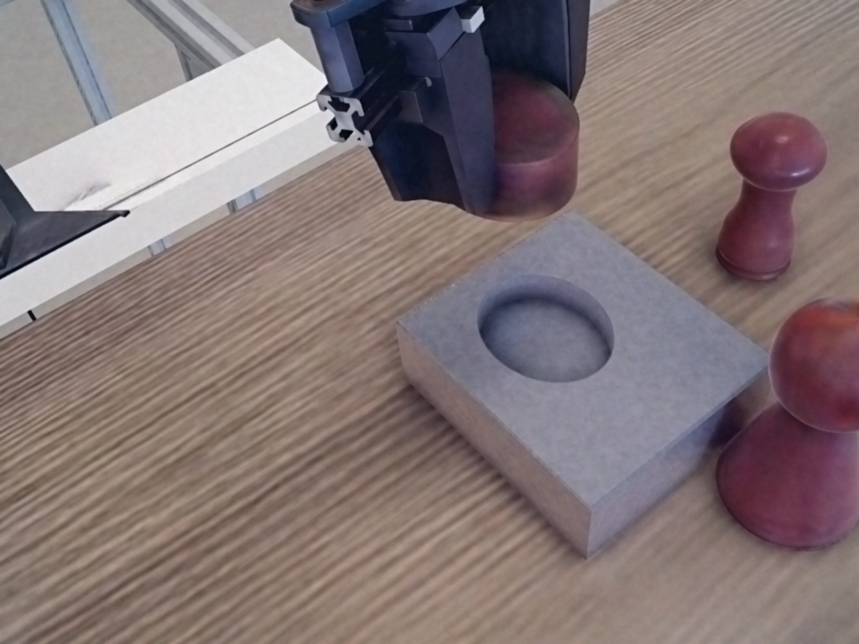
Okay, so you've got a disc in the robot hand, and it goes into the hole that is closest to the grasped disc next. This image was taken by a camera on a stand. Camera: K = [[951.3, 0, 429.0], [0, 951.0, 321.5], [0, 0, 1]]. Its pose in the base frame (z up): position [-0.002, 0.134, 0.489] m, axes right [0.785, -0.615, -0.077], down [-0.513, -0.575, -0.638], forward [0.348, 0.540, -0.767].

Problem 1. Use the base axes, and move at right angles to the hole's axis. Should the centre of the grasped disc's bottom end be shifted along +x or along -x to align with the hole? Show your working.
Move right ≈ 11.3 mm, along [0.75, -0.67, 0.00]
Move farther from the camera ≈ -4.4 mm, along [0.67, 0.75, 0.00]
x: 11.3 × 0.75 + -4.4 × 0.67 = 5.5 mm
Final answer: +x

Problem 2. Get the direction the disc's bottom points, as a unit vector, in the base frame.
[-0.02, -0.01, -1.00]

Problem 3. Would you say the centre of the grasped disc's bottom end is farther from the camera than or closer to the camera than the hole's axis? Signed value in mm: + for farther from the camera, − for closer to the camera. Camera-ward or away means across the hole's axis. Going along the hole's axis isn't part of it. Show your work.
Bottom at (502, 172), hole at (544, 326)
Gap along the axis ≈ 55.0 mm
Pushed straight in, it lands at (505, 314)
Its miss has a component of 11.6 px farther from the camera
Scale that way ≈ 2.64 px/mm
Offset = 11.6 / 2.64 = 4.4 mm
Final answer: +4.4

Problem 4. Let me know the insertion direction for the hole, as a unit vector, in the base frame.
[0.00, 0.00, -1.00]

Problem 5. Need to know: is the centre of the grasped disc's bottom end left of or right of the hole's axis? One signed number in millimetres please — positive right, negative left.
-11.3

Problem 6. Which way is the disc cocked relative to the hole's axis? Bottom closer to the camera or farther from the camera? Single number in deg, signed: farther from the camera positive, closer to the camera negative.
-1

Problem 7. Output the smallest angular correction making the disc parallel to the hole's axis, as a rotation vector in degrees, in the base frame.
[1, -1, 0]

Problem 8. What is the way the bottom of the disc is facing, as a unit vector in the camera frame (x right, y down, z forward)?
[0.07, 0.65, 0.75]

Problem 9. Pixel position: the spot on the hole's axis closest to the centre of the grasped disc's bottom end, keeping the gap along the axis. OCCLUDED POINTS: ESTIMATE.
(548, 183)

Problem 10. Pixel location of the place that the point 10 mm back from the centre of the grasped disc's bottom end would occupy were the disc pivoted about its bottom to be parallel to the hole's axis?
(501, 140)

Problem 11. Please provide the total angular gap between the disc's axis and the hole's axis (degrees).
1
